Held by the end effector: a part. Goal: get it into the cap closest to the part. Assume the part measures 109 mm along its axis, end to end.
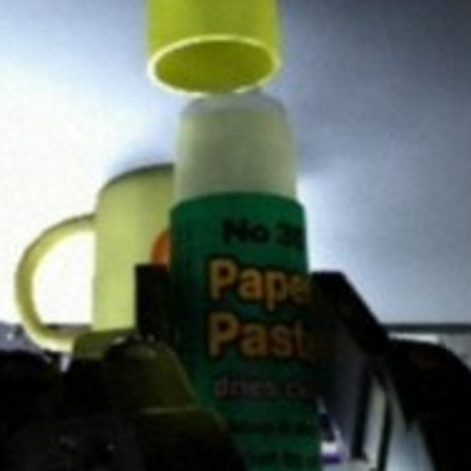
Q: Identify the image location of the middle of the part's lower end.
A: (232,113)

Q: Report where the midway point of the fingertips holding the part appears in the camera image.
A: (234,310)

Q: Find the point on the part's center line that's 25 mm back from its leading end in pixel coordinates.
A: (236,215)

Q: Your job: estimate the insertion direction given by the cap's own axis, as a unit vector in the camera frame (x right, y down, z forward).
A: [0.01, -0.95, 0.32]

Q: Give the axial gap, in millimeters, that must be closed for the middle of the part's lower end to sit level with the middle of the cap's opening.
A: 9 mm

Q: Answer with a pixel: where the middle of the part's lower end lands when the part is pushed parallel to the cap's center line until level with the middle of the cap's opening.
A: (230,79)

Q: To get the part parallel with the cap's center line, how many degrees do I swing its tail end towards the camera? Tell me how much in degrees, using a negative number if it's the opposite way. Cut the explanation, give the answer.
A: -2

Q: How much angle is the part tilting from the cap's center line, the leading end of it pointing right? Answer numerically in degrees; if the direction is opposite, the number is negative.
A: 1

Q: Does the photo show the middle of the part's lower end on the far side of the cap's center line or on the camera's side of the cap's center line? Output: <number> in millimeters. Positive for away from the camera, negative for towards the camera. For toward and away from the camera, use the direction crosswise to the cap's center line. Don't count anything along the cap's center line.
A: 6

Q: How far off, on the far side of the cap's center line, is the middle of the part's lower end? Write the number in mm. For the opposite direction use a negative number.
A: 6
